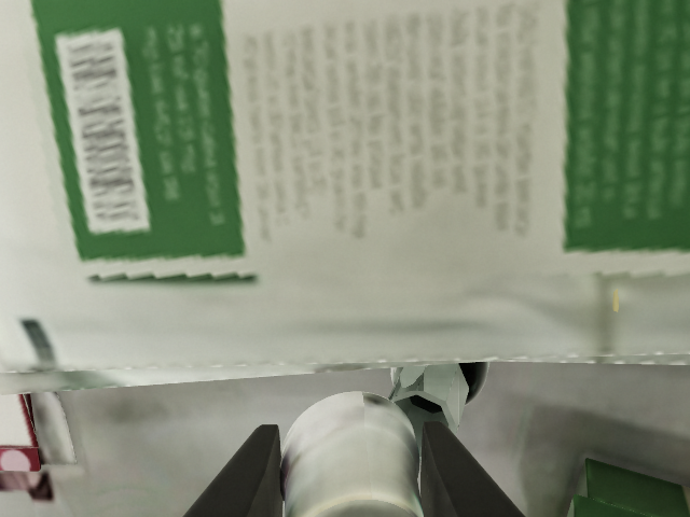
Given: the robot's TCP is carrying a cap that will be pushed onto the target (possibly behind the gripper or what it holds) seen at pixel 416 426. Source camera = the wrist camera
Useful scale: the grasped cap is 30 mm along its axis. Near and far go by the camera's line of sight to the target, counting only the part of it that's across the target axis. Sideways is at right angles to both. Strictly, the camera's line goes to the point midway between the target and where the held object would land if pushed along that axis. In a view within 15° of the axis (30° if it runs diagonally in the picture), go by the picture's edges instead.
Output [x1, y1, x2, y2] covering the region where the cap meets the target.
[200, 127, 590, 517]
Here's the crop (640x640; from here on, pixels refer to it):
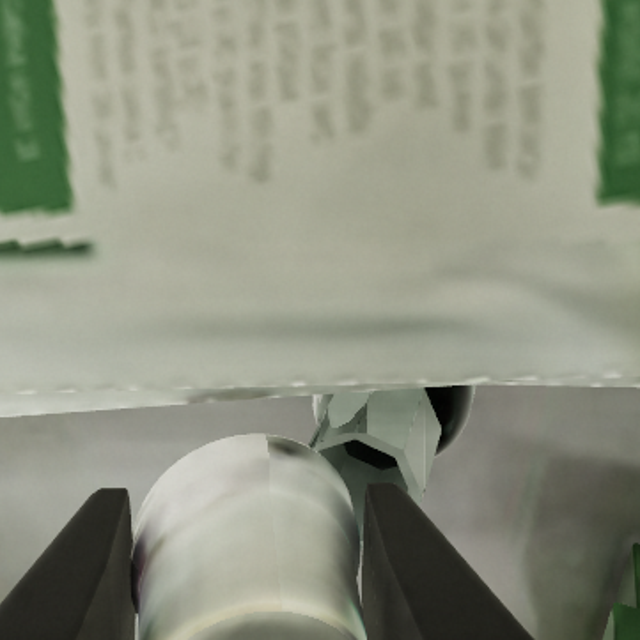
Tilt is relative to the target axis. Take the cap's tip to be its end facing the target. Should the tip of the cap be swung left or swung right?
It should be swung right.
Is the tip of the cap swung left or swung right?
It's swung left.
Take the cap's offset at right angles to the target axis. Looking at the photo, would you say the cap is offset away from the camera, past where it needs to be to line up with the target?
No
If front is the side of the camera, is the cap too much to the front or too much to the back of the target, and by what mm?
Too much to the front, 11.6 mm.
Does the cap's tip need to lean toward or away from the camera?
It needs to lean toward the camera.
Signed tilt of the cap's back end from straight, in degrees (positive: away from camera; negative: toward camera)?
-7.2°
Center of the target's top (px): (355, 492)
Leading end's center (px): (242, 530)
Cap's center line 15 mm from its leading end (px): (248, 611)
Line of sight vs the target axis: 27.3 degrees
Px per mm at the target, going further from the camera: 6.9
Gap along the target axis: 40.8 mm
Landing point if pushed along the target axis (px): (326, 386)
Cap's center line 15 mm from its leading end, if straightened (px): (196, 609)
